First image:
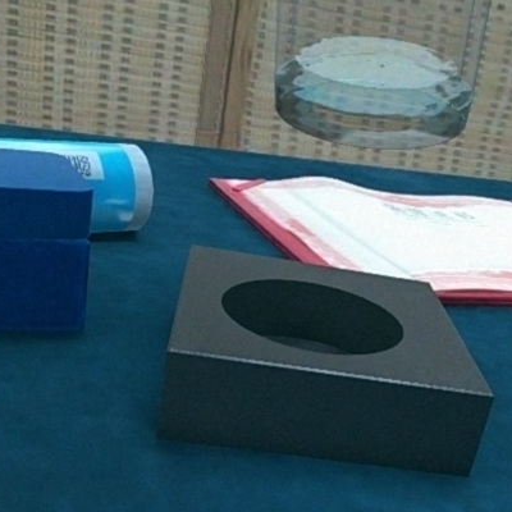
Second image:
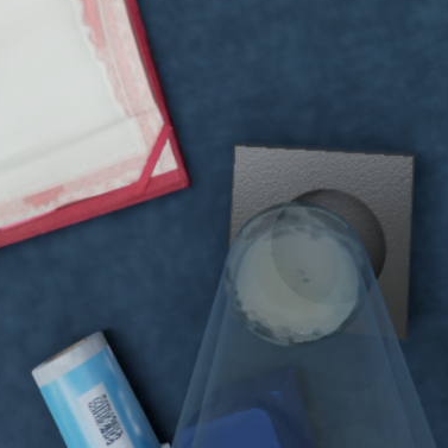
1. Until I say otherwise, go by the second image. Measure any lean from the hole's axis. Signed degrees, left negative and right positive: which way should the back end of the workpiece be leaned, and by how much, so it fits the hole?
-12°
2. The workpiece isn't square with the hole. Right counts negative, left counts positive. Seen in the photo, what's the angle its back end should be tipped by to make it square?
12°
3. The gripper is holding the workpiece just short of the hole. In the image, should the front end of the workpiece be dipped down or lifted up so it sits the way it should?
down
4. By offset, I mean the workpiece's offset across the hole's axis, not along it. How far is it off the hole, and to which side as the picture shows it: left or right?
4.4 mm to the left
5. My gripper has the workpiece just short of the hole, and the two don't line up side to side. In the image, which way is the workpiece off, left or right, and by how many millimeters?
Left, 4.4 mm
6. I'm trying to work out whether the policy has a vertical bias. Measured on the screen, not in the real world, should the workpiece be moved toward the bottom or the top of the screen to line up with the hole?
Bottom
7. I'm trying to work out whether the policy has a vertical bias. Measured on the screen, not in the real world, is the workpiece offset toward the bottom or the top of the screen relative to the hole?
Top
